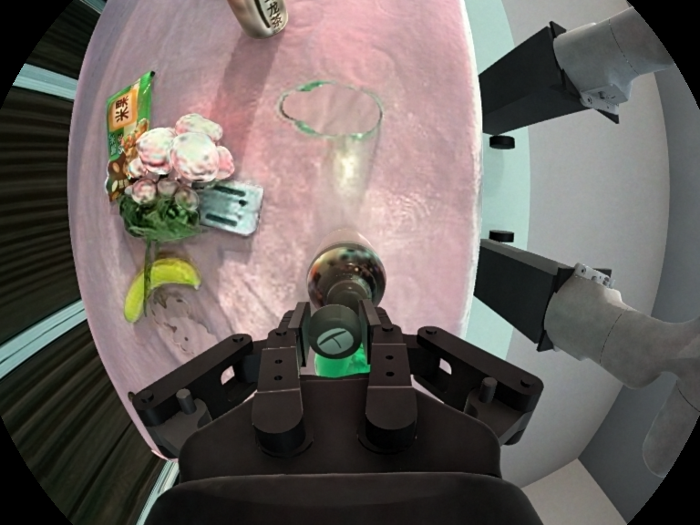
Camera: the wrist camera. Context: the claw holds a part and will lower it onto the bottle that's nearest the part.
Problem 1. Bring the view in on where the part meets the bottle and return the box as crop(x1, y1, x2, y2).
crop(280, 280, 380, 380)
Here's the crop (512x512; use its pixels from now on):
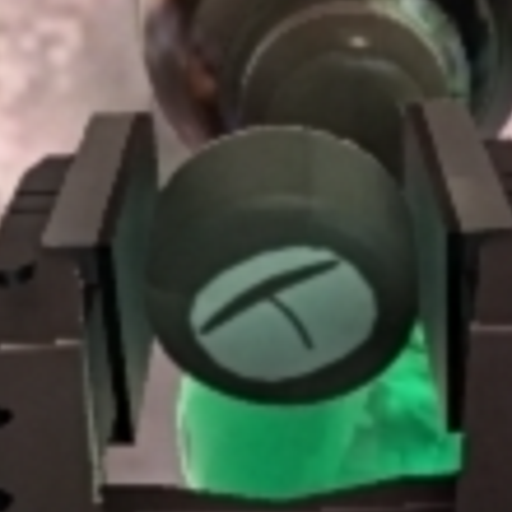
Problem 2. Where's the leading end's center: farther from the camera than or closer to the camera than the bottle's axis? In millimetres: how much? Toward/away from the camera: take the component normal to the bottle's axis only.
6 mm farther
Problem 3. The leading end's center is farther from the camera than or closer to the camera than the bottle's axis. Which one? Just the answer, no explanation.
farther
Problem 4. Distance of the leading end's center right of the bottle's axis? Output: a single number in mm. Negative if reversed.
-8
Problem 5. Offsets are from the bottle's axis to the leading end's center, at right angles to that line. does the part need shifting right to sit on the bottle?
yes
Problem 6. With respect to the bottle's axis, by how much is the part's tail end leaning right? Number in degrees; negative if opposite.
0
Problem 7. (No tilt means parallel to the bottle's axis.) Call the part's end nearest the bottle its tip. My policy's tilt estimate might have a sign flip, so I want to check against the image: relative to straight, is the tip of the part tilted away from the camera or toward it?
The tip is tilted toward the camera.
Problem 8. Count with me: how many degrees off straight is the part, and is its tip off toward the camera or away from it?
9 degrees, toward the camera.
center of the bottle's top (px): (347, 132)
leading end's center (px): (282, 229)
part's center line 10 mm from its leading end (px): (284, 284)
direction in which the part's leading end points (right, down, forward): [-0.06, -0.38, 0.92]
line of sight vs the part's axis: 36°
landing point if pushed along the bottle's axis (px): (282, 181)
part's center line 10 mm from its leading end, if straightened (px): (283, 272)
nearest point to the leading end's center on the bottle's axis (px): (353, 177)
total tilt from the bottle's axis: 9°
